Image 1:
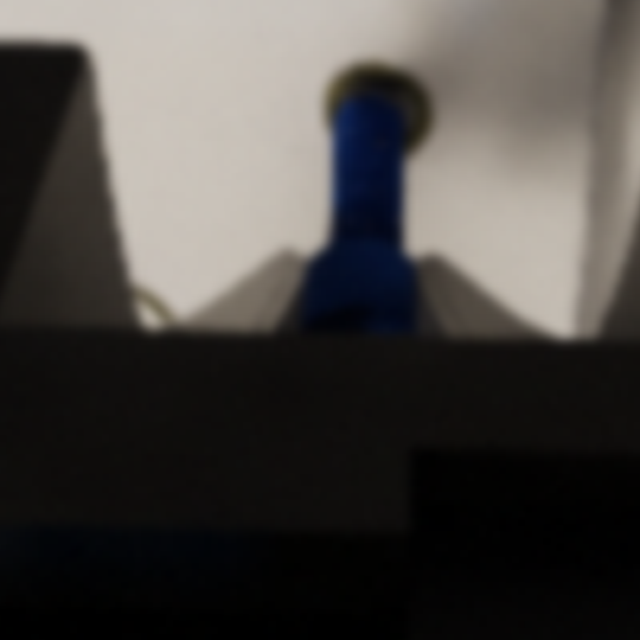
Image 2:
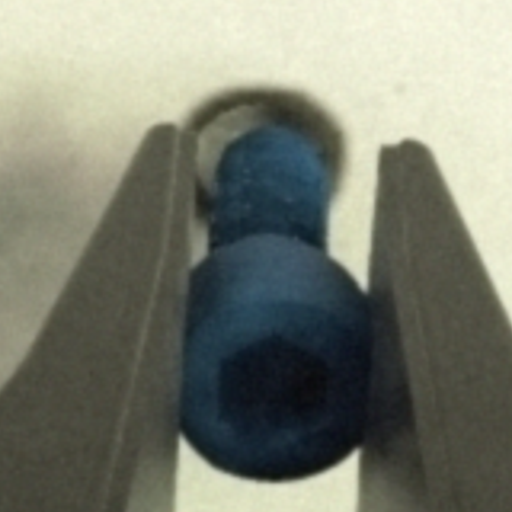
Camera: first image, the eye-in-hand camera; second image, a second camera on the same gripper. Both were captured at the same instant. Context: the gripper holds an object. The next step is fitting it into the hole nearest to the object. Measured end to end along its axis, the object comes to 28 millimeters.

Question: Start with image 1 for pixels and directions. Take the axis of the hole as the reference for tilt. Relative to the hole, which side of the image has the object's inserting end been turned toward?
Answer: Left

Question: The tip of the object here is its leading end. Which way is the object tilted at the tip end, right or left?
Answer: Left

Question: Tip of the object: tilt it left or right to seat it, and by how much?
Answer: Right by 7°

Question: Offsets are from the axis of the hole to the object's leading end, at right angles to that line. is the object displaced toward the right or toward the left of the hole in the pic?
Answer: toward the left

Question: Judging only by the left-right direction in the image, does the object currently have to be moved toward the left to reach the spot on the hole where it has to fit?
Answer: No

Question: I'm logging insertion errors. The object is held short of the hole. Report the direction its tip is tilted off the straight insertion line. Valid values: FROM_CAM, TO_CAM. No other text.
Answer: TO_CAM
